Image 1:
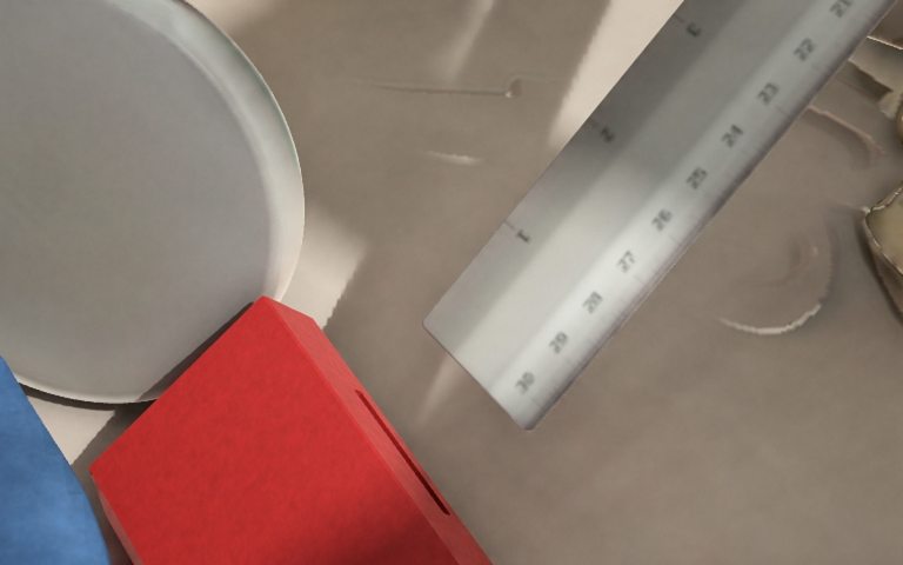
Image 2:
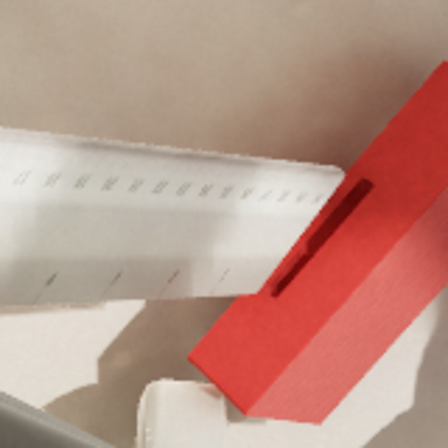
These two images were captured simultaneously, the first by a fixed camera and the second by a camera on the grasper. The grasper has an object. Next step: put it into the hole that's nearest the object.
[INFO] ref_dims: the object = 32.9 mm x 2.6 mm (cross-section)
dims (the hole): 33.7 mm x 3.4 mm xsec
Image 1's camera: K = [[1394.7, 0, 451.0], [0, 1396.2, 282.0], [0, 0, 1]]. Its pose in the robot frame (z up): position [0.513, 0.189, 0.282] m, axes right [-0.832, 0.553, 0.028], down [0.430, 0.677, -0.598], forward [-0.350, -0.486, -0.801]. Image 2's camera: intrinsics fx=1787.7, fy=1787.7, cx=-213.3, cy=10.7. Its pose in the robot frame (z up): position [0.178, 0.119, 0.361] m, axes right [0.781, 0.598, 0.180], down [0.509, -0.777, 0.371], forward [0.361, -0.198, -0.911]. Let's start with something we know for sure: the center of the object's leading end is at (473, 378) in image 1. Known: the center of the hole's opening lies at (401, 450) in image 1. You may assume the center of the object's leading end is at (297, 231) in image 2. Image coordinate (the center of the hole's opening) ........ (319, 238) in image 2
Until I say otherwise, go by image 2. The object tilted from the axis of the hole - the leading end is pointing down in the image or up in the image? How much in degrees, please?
up, 6.6 degrees

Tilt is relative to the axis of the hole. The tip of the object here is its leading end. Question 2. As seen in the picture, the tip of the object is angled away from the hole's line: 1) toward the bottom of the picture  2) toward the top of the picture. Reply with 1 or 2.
2

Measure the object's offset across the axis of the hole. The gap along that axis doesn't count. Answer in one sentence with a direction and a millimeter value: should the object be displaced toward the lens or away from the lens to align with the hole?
It should be displaced 2.3 mm away from the lens.

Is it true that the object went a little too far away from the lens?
No
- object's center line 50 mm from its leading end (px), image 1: (639, 178)
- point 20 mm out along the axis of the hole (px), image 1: (473, 382)
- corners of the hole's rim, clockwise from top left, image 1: (352, 388), (360, 391), (451, 515), (444, 513)
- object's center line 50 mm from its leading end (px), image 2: (205, 228)
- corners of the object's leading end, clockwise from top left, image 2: (338, 165), (348, 173), (256, 295), (247, 287)
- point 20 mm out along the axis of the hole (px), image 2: (289, 226)
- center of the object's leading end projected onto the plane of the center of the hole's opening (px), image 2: (328, 243)
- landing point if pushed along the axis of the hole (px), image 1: (397, 450)

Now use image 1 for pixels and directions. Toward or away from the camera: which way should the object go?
Away from the camera

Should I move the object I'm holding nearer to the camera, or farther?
I should move it farther.
